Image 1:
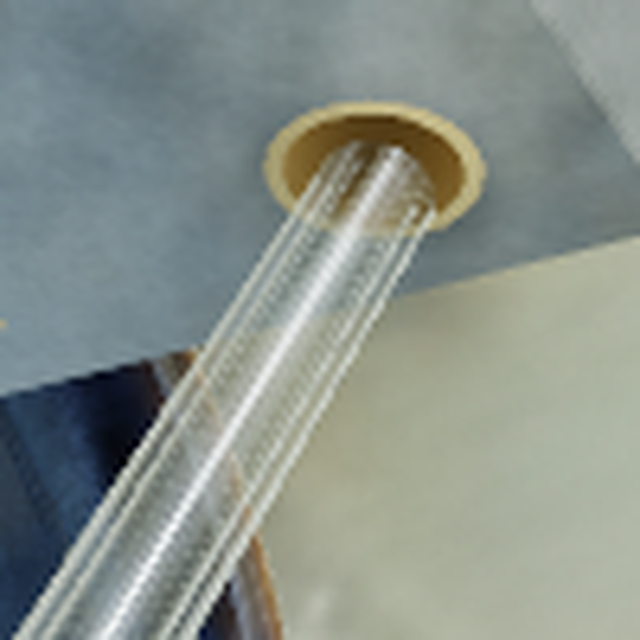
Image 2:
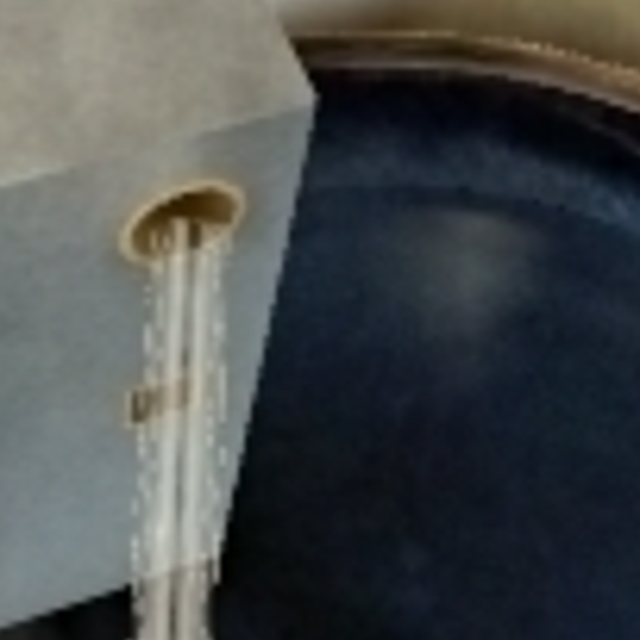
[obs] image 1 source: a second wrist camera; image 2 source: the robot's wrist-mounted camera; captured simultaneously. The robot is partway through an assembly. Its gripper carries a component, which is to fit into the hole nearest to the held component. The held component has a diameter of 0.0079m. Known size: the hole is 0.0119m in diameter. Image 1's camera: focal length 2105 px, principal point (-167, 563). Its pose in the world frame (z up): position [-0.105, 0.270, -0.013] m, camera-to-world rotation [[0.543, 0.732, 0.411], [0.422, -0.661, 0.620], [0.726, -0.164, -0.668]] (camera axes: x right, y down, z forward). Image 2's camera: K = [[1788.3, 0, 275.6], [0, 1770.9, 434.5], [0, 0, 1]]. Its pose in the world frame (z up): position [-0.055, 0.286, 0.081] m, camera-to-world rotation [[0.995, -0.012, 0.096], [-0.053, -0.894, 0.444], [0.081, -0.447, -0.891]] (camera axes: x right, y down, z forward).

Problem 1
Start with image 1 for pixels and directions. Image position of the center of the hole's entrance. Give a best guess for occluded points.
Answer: (372, 173)

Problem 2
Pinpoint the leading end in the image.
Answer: (375, 194)

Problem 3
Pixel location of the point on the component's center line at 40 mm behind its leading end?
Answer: (152, 561)

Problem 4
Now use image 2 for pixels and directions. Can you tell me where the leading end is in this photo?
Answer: (191, 236)

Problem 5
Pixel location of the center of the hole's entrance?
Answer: (183, 224)

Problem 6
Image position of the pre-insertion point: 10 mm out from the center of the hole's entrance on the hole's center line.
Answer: (219, 301)

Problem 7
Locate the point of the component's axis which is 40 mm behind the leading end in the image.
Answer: (173, 593)

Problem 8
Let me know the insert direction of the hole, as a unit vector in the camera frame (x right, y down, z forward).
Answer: [-0.38, -0.84, 0.39]

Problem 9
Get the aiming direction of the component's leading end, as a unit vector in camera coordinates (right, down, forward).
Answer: [0.02, -0.90, 0.44]

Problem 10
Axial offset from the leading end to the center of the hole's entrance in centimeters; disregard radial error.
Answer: 0.2 cm

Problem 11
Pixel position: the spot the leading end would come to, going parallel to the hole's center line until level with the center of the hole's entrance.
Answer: (184, 222)

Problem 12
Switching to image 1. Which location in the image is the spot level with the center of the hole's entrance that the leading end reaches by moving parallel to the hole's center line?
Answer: (378, 172)

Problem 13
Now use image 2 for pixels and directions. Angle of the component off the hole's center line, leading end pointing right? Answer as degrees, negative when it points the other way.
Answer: 23

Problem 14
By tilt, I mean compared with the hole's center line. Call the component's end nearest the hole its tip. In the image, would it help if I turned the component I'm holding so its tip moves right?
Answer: No

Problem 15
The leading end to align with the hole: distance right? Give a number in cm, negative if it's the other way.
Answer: 0.0

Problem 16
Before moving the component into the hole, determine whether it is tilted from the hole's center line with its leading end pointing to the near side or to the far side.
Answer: far side

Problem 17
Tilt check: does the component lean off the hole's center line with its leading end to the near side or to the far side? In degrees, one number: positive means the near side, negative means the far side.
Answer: -6

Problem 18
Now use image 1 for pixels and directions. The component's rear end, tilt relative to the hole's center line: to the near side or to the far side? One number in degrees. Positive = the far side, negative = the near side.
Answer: -20

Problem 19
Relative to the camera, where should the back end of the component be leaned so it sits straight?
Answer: Away from the camera
